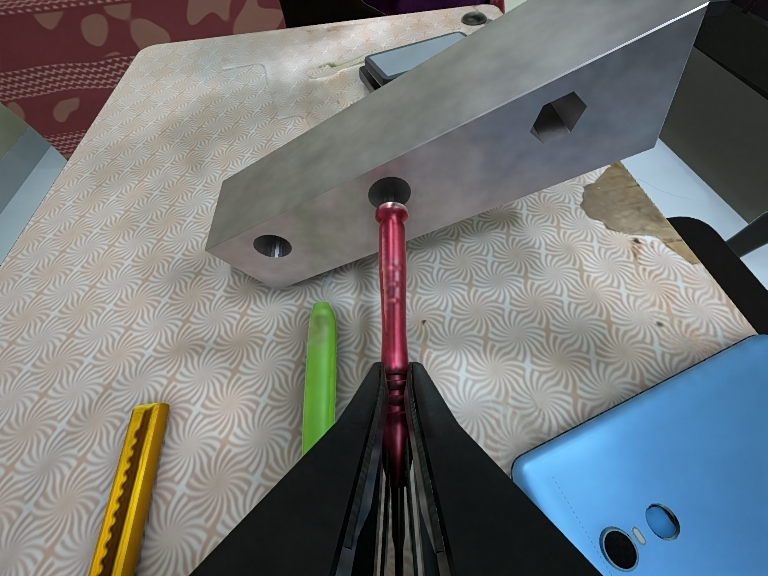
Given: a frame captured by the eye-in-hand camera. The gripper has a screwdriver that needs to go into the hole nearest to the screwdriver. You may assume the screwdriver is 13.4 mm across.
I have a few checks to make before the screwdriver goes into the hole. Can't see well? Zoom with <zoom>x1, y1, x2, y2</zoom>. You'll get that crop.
<zoom>330, 140, 510, 320</zoom>
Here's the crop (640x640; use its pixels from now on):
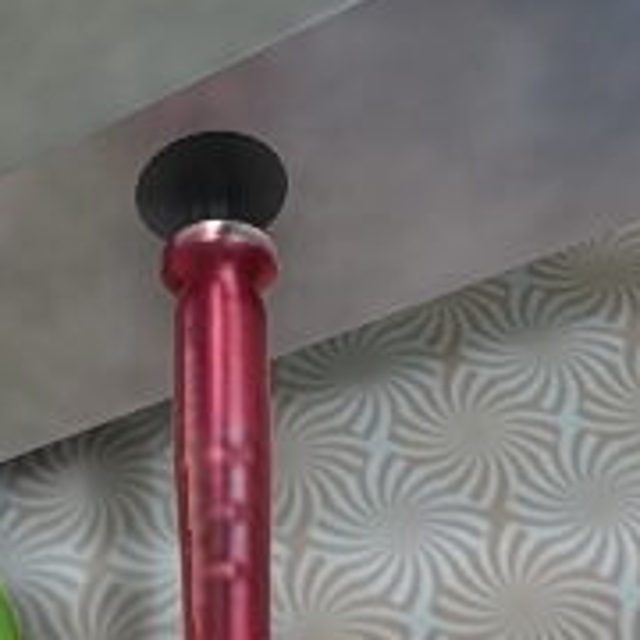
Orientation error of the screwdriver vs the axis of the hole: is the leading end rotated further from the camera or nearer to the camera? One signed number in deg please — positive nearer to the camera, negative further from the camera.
6
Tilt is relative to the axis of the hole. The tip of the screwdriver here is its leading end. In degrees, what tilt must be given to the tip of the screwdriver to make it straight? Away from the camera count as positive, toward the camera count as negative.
+6°
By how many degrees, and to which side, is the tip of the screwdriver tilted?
6° to the right
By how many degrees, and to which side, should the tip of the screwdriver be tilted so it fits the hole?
6° to the left
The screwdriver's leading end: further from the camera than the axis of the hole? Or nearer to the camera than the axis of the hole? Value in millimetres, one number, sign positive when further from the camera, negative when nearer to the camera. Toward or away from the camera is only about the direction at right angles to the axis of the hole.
2.0
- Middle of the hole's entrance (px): (211,194)
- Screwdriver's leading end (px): (218,251)
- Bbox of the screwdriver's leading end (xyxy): [160, 212, 277, 287]
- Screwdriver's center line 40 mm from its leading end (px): (225,574)
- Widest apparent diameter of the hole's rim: 154 px
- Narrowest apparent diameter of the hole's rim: 118 px
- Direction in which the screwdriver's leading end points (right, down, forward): [-0.01, -0.92, 0.40]
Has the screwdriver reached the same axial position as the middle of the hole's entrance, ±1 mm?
No
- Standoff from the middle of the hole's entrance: 7.3 mm
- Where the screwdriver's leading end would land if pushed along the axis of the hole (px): (212,207)
